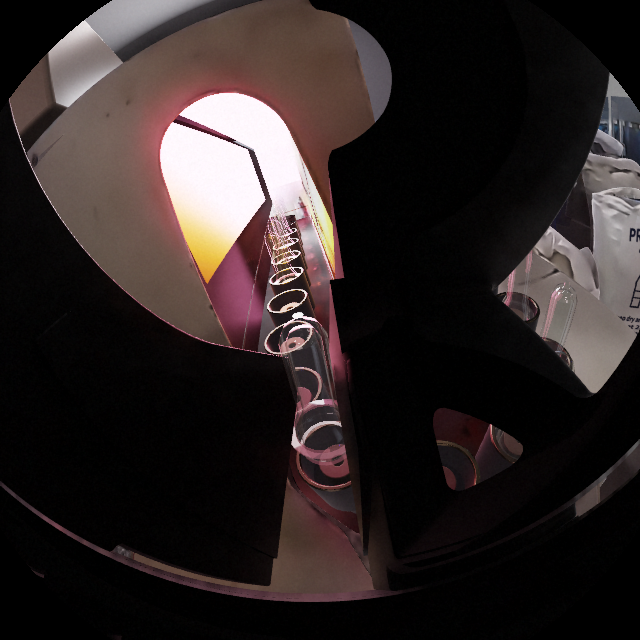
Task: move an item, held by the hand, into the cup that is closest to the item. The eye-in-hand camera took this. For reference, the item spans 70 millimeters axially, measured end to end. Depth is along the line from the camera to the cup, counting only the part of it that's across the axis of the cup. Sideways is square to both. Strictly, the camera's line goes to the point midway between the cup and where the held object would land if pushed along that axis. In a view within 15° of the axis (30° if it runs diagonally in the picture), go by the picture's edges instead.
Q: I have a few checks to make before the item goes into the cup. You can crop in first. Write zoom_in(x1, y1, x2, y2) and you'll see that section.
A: zoom_in(160, 270, 450, 560)
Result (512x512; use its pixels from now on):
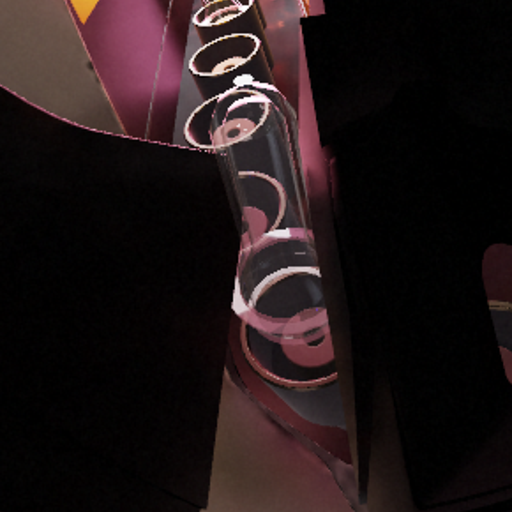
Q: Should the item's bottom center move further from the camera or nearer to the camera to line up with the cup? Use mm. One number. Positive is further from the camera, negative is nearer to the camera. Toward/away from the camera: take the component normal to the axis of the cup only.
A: -4
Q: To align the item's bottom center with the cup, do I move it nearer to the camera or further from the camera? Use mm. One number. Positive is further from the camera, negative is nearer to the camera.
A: -4
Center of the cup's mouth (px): (306, 323)
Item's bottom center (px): (295, 303)
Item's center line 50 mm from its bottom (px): (262, 169)
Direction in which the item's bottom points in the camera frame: [0.14, 0.83, 0.53]
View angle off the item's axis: 31 deg
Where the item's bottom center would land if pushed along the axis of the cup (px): (301, 314)
